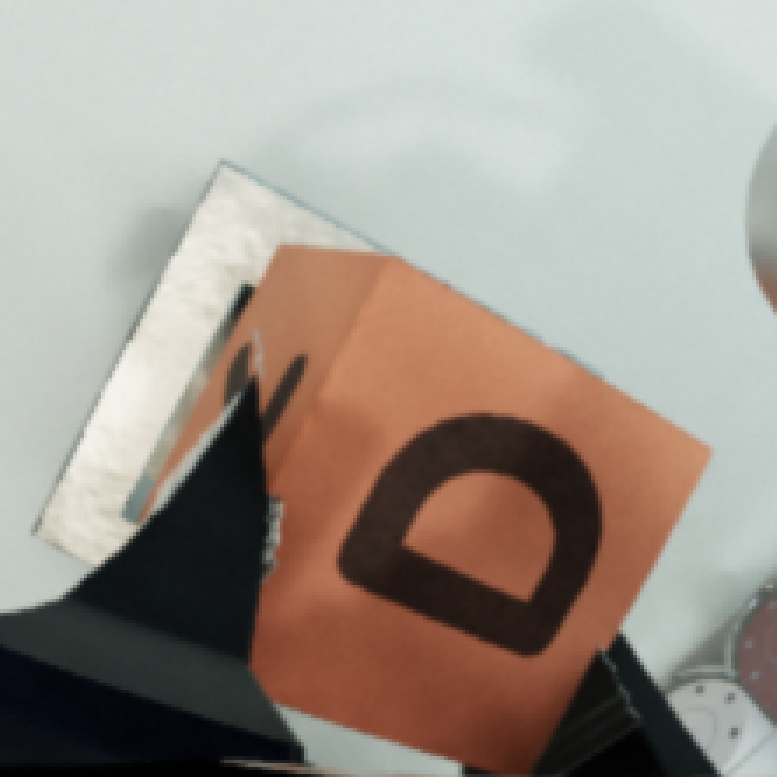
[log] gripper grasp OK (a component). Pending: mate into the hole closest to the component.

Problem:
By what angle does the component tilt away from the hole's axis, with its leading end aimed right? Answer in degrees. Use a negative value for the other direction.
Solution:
-15
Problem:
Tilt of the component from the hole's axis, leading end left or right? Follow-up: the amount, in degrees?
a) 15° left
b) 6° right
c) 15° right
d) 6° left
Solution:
a
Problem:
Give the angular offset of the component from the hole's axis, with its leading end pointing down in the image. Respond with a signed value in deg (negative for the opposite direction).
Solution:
0
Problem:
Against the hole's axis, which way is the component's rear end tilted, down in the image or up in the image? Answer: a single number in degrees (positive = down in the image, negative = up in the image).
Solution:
0
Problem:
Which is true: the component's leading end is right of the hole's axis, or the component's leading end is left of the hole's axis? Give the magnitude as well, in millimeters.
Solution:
Right, 6.8 mm
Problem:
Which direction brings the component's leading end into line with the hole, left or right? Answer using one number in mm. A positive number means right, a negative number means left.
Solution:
-6.8
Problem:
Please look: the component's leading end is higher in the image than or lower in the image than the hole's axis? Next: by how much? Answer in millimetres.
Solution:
Higher, 9.0 mm
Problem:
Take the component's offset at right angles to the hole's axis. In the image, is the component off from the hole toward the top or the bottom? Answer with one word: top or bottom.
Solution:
top
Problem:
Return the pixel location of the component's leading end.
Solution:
(342, 449)
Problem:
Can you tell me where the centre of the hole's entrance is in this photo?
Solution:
(301, 467)
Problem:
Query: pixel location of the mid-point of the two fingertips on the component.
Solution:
(384, 470)
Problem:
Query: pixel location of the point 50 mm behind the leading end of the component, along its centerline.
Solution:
(470, 552)
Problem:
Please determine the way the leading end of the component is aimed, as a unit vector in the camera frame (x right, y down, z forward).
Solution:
[-0.28, -0.17, 0.94]
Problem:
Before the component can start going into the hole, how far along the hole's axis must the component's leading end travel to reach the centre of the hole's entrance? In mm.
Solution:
Hard to tell at this size: probably 20 to 39 mm. A closer look would settle it.
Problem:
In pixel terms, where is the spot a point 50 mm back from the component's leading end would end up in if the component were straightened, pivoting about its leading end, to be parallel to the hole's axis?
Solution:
(360, 558)
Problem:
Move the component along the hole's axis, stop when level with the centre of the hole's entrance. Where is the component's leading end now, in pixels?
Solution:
(337, 420)
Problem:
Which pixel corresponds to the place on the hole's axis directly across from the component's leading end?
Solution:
(300, 503)
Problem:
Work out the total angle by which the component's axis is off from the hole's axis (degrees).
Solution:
15°
